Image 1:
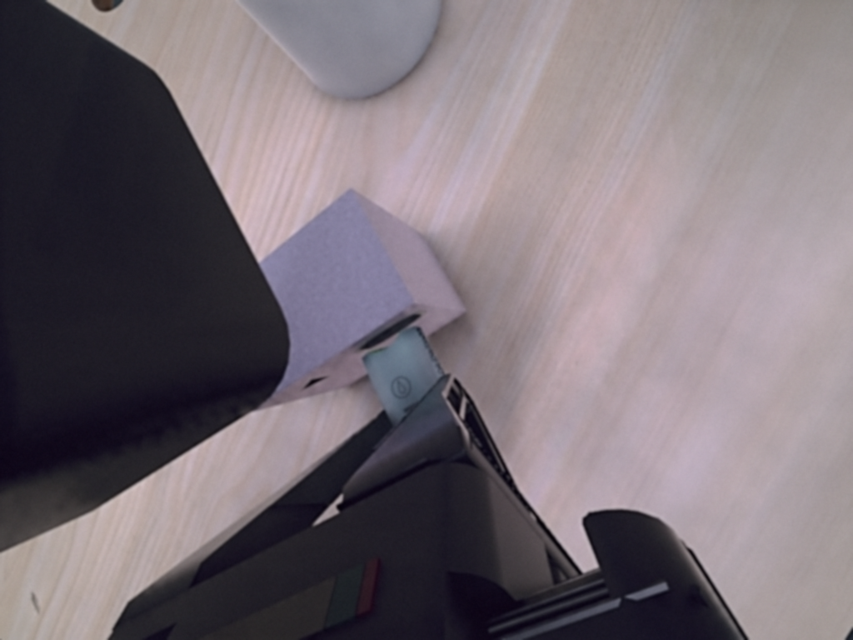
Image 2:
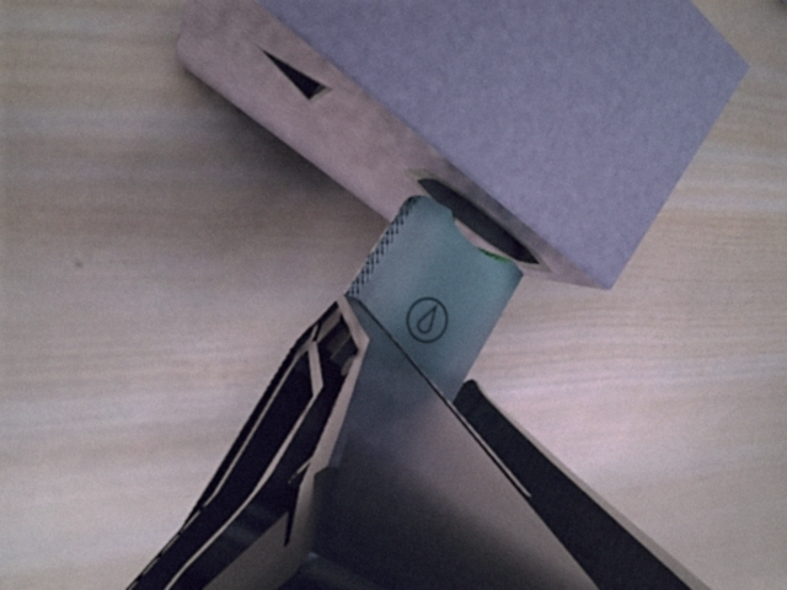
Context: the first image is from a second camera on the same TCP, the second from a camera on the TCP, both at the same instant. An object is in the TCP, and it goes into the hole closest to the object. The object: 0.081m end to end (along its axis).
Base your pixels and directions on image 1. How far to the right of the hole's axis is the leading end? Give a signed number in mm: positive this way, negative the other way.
-1.6
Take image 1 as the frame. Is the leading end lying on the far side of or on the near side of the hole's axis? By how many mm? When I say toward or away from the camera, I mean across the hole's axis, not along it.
0.7 mm to the near side
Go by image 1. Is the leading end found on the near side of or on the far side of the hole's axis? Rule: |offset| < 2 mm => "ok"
ok
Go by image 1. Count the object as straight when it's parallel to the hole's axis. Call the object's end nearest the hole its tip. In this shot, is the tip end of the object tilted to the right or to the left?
It's tilted to the right.
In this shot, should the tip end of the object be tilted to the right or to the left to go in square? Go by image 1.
It should be tilted to the left.
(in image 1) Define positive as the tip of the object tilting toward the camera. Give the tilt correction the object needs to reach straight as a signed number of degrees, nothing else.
4.9
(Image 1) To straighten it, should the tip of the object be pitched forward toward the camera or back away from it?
The tip should be pitched forward toward the camera.
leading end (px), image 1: (391, 343)
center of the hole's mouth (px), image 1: (390, 332)
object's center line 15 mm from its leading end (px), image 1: (409, 379)
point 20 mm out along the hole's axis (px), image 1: (416, 380)
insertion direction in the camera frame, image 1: [-0.48, -0.86, 0.20]
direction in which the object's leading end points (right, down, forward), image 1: [-0.44, -0.85, 0.28]
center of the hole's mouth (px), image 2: (478, 222)
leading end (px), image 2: (465, 237)
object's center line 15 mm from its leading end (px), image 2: (420, 310)
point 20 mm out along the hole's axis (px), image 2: (416, 317)
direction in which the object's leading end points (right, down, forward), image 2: [0.52, -0.84, 0.18]
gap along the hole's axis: 3.8 mm
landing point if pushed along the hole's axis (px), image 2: (476, 218)
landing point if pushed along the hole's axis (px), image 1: (386, 334)
